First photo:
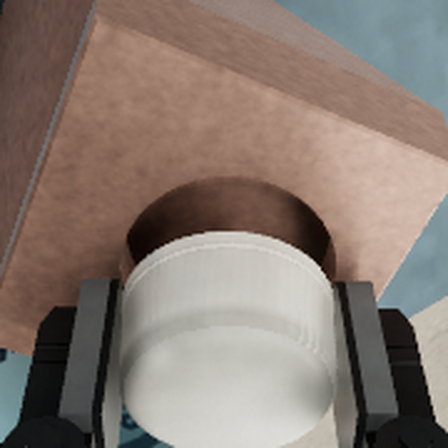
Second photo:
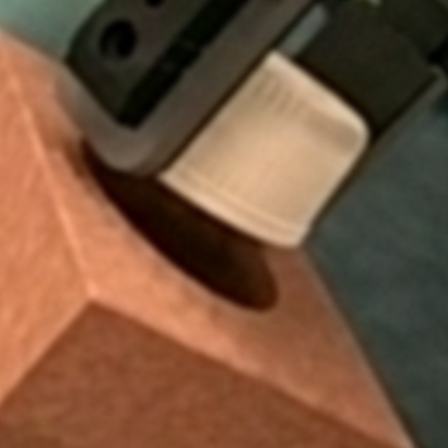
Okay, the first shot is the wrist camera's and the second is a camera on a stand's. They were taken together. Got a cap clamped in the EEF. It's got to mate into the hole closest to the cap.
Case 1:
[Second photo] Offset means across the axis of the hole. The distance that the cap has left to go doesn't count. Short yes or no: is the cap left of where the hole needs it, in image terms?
Yes

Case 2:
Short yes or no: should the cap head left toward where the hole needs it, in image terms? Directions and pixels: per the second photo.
No

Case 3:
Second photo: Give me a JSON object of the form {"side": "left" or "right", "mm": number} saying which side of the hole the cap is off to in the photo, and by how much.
{"side": "left", "mm": 3.7}

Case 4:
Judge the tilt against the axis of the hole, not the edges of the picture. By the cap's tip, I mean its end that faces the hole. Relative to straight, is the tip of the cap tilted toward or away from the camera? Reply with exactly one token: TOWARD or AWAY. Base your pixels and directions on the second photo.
TOWARD

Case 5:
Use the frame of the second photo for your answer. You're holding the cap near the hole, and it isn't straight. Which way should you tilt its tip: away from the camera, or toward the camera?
away

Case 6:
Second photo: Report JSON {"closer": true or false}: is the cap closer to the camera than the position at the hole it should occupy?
{"closer": false}

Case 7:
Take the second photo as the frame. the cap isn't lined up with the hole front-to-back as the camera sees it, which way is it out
back, away from the camera

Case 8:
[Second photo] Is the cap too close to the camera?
No.

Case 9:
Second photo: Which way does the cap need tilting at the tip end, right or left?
Left

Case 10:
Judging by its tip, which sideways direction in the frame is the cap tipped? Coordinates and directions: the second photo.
Right

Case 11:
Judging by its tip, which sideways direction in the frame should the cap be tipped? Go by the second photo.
Left
